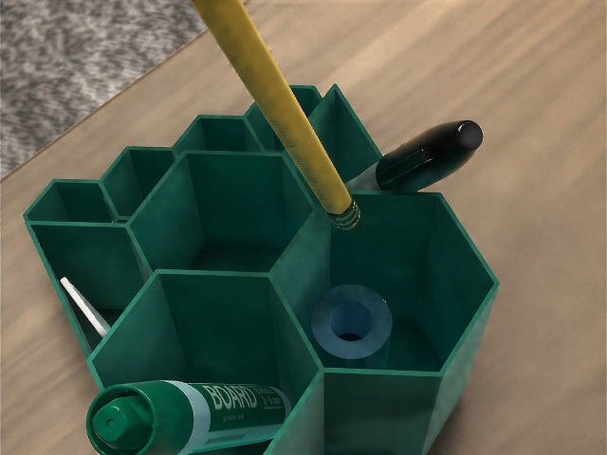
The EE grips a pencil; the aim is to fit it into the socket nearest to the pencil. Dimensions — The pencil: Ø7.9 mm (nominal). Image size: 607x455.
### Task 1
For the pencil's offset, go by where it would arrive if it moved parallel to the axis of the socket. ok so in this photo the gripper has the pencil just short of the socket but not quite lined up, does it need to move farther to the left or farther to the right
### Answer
farther to the right
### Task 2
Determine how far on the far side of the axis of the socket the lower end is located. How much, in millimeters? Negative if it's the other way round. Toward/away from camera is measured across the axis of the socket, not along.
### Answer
+6.5
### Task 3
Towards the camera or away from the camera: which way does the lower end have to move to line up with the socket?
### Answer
towards
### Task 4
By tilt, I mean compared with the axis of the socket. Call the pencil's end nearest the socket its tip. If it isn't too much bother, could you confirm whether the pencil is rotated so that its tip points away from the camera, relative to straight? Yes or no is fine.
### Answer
Yes
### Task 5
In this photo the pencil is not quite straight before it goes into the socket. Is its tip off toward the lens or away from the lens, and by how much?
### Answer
Away from the lens, 10°
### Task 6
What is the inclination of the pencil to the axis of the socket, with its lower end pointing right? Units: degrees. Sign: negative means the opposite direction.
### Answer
+11
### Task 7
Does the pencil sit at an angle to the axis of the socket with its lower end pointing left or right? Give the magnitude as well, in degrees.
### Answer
right, 11°
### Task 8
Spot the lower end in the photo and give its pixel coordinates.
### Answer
[347, 219]
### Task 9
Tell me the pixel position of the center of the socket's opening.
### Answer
[351, 321]
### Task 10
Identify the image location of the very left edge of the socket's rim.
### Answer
[329, 319]
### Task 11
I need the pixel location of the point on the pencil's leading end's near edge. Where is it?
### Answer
[347, 233]
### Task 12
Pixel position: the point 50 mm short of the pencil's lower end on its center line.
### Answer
[304, 148]
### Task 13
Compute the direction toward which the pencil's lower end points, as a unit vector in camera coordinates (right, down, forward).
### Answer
[0.22, 0.31, 0.93]
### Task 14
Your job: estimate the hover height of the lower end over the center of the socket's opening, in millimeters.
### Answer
53.1 mm
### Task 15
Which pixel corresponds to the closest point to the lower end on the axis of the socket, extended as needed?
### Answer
[355, 242]
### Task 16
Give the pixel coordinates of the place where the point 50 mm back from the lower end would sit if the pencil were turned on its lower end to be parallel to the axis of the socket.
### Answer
[352, 114]
